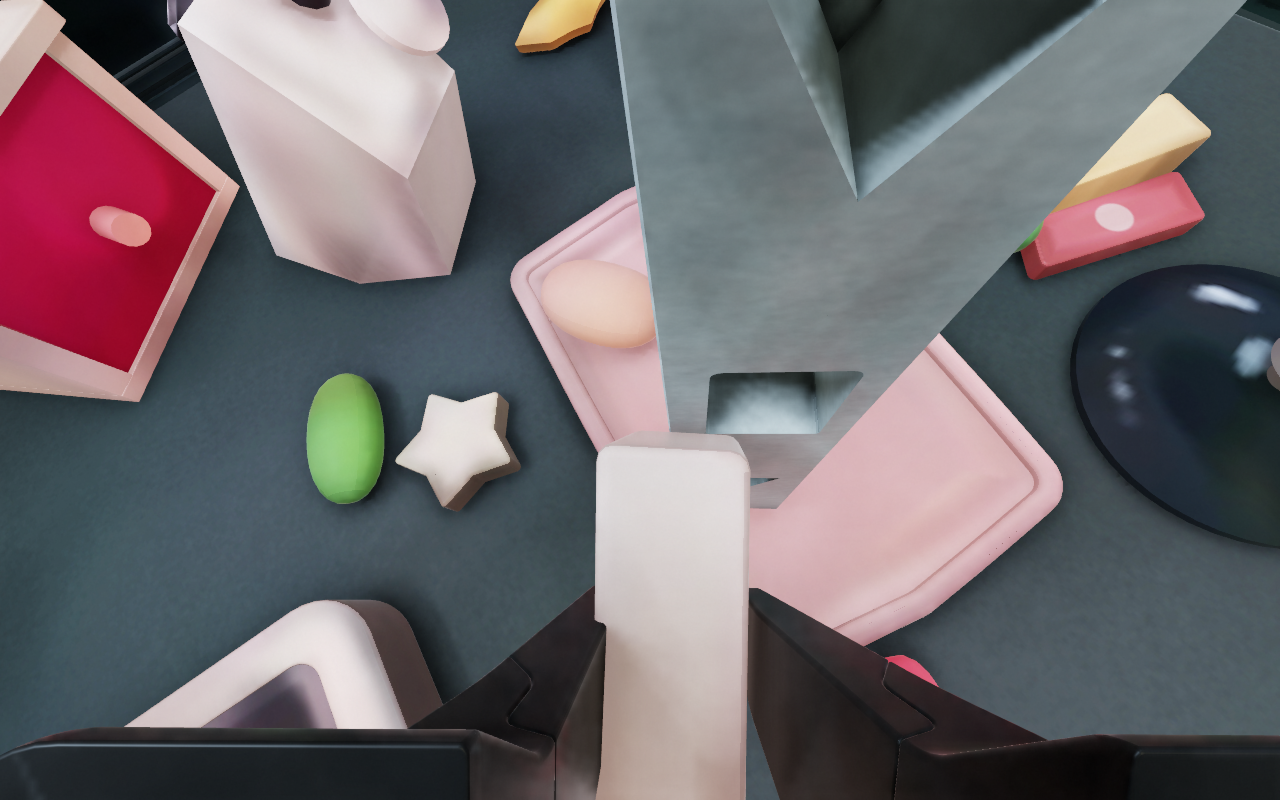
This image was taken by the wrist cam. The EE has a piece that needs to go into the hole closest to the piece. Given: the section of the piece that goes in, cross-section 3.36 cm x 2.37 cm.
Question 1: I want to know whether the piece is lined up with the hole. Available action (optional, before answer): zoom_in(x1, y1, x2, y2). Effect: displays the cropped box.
zoom_in(390, 60, 1130, 800)
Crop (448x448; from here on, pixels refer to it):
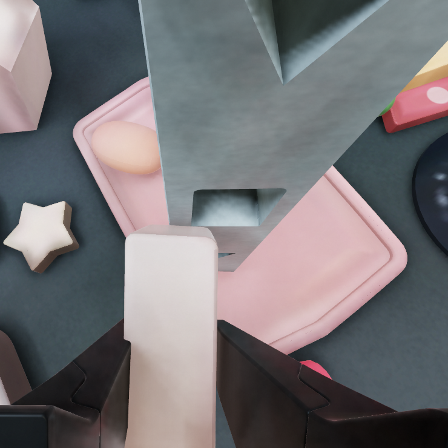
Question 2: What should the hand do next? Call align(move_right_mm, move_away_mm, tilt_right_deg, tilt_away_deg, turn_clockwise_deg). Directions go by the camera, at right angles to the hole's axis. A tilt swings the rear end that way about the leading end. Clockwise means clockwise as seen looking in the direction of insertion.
align(17.4, 7.3, 3, -22, 2)
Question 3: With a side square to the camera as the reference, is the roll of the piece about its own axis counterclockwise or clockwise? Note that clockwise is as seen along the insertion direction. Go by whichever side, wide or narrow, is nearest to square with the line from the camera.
counterclockwise
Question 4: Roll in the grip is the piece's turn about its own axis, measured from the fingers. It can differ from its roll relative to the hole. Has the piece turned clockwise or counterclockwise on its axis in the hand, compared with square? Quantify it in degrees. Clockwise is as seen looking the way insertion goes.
counterclockwise, 10°
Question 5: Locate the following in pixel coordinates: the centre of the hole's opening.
(231, 210)
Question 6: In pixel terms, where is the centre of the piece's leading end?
(174, 228)
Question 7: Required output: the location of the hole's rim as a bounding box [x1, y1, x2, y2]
[190, 188, 288, 226]
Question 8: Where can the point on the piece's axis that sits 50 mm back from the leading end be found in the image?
(170, 395)
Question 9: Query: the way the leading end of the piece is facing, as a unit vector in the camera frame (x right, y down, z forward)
[0.02, -1.00, -0.02]
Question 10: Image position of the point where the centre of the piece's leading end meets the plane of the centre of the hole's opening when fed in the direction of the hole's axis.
(174, 203)
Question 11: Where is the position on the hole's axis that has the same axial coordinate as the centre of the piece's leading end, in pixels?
(232, 234)
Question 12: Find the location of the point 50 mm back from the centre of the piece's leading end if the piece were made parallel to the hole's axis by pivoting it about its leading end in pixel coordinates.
(172, 427)
